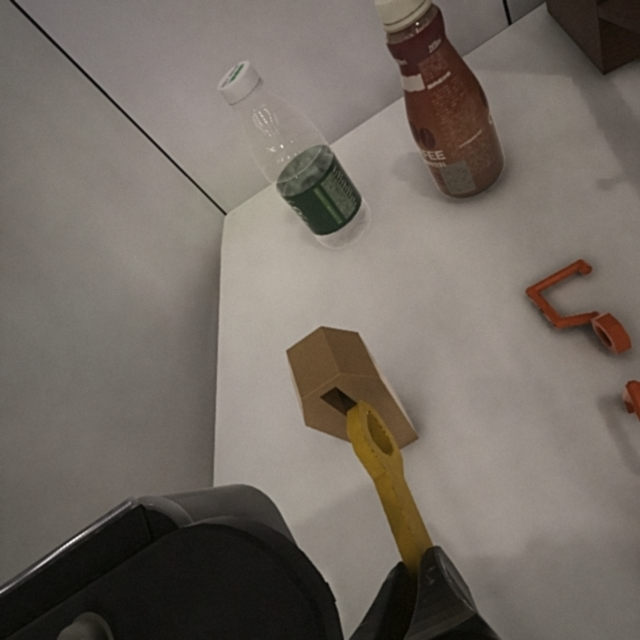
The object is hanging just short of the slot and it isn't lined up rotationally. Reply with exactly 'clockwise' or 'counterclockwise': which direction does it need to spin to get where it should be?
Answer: clockwise
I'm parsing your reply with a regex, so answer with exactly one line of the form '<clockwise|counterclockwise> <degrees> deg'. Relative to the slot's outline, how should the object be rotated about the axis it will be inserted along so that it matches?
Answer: clockwise 10 deg
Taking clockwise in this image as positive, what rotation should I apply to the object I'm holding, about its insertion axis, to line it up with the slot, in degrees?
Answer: +10°
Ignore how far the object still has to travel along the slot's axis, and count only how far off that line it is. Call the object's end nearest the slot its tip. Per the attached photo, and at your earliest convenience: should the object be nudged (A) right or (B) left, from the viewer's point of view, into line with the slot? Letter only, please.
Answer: B
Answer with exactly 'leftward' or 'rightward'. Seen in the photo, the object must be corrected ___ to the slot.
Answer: leftward
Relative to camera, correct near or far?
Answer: Far
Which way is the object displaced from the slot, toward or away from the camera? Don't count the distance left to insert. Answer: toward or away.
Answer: toward
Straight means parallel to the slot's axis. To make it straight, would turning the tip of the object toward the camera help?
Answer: Yes
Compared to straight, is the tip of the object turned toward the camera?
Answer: No
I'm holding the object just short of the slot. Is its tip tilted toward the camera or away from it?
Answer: Away from the camera.
